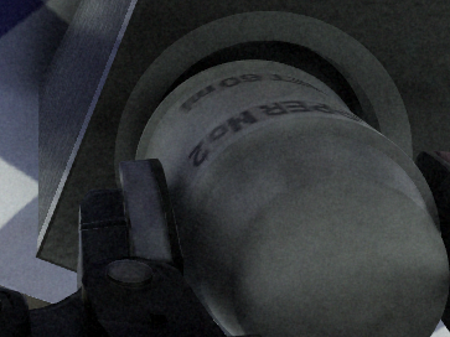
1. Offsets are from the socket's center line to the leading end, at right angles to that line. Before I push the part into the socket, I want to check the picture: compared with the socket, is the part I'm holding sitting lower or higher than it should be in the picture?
lower
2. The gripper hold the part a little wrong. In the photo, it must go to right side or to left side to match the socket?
Right side
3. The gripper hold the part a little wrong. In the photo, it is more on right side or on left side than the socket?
Left side
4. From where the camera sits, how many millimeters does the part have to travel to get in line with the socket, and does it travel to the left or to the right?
3 mm, to the right
